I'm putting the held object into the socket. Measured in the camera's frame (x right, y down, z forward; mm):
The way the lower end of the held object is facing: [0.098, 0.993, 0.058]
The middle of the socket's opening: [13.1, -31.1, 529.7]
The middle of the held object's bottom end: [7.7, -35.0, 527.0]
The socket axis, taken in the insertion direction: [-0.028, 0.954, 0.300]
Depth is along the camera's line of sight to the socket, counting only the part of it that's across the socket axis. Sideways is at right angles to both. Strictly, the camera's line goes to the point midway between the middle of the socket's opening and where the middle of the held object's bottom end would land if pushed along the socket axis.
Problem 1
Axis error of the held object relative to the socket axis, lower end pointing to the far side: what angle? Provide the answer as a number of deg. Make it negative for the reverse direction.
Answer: -14
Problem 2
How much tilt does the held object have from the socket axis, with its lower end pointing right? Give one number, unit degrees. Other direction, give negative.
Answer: 8
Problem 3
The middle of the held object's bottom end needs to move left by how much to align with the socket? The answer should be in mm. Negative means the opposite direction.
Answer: -5
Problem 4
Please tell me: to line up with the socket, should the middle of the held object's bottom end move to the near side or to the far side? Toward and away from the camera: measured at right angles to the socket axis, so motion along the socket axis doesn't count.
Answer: far side
